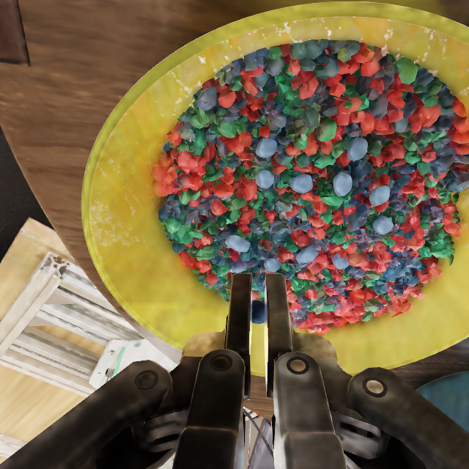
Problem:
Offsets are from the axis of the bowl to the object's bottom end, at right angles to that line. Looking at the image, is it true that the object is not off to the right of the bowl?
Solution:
Yes
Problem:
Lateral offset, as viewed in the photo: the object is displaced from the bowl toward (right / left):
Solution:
Left
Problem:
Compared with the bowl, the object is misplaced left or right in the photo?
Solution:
Left
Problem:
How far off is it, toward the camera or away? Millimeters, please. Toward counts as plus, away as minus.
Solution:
-7.7 mm
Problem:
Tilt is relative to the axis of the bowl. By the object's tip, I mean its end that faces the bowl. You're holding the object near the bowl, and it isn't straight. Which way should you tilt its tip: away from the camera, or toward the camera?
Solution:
toward
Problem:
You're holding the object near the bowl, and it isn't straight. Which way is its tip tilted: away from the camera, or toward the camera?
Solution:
away
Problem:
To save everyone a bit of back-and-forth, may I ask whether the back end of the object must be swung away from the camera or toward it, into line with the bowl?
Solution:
Away
